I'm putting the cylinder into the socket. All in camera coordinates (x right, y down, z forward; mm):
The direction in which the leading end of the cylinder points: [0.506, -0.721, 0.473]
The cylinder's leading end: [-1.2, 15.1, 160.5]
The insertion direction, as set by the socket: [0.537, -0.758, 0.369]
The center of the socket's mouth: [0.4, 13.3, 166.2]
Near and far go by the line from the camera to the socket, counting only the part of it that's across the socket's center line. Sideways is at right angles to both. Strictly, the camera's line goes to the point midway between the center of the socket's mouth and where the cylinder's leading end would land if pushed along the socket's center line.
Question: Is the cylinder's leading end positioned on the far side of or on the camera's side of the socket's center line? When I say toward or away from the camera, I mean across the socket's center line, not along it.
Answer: Camera's side
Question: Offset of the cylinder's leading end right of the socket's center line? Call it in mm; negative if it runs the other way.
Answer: 0.0
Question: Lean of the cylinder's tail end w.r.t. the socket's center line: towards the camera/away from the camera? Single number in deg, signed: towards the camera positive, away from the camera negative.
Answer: +6.5
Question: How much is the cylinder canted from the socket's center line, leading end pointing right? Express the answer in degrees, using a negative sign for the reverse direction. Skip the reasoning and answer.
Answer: -0.6
